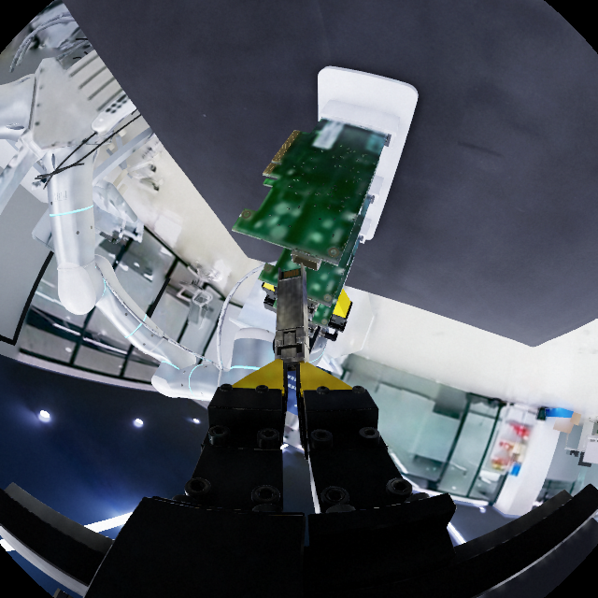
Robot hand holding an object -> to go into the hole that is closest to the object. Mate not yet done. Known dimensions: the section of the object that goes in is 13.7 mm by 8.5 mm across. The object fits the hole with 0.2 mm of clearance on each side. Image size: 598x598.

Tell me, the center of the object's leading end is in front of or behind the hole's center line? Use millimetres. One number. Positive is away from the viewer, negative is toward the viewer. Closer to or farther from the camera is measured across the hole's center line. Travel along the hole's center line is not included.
5.5
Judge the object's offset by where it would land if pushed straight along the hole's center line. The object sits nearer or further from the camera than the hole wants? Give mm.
Further, 5.5 mm.
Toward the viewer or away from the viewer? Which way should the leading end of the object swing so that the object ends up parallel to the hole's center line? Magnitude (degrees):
24.1 degrees toward
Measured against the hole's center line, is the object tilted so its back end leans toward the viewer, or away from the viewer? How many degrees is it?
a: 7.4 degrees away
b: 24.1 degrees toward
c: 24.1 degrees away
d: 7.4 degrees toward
b
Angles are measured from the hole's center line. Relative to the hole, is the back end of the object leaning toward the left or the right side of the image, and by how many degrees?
Toward the right side, 18.6 degrees
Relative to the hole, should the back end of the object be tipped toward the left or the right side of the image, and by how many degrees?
Toward the left side, 18.6 degrees
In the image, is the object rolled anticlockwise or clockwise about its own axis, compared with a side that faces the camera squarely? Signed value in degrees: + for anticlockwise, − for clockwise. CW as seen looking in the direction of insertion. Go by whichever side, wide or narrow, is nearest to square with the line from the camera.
16.9
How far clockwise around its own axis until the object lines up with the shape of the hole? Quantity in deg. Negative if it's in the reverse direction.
15.5
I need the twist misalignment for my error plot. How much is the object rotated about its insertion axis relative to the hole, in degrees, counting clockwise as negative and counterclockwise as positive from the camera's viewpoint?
15.5°
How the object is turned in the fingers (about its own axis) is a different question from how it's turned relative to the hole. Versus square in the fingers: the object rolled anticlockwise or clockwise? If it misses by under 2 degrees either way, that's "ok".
anticlockwise
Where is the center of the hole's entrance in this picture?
[304, 262]
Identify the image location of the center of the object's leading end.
[292, 268]
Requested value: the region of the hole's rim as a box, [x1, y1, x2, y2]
[291, 253, 316, 270]
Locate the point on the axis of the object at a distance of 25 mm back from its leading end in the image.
[292, 306]
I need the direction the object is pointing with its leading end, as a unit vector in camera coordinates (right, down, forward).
[-0.01, -0.81, 0.58]
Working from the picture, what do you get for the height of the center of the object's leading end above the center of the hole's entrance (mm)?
4.3
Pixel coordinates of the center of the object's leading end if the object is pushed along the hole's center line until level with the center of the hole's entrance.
[295, 262]
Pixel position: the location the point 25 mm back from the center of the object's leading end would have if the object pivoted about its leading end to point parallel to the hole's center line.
[273, 309]
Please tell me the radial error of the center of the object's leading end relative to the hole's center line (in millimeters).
7.1
